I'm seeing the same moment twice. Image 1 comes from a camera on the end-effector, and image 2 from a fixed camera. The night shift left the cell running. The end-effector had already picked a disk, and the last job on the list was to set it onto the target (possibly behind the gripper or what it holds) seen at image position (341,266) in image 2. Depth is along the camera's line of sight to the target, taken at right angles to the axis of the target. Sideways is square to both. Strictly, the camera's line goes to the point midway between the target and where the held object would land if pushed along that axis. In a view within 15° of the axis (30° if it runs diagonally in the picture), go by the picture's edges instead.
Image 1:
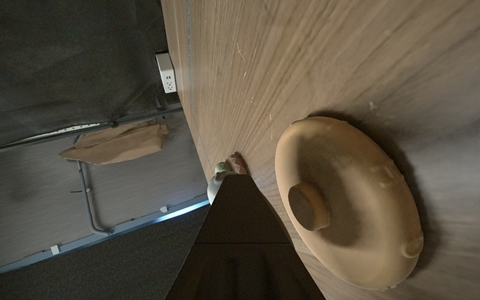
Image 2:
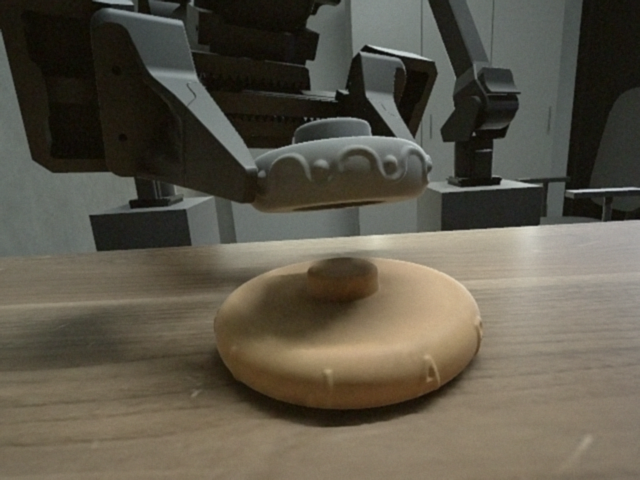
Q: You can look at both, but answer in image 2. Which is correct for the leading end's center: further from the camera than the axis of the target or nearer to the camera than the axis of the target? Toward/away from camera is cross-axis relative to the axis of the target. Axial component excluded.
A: Nearer
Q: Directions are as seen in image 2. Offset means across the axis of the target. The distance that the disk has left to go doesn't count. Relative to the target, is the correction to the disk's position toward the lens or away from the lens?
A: Away from the lens
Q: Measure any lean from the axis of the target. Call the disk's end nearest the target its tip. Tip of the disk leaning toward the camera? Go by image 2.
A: Yes
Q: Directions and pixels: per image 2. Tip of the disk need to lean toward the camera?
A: No
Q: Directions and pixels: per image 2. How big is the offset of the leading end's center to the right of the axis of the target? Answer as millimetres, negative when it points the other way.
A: 0.0
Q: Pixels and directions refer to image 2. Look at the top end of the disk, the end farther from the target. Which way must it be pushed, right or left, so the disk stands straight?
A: Right
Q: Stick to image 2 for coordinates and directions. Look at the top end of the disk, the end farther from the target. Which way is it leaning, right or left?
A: Left
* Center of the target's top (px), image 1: [300, 209]
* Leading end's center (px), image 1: [260, 217]
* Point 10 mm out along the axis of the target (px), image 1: [284, 215]
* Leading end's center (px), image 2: [338, 206]
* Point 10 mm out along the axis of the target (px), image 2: [340, 239]
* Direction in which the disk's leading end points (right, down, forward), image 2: [0.09, 1.00, 0.04]
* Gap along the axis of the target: 22.8 mm
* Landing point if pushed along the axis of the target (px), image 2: [342, 269]
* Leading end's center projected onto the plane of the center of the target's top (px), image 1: [297, 202]
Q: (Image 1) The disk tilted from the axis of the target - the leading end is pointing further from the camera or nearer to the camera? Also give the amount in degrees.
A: 0.4° further
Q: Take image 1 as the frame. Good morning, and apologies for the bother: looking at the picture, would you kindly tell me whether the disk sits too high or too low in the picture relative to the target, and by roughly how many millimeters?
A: Too high, by 4.0 mm
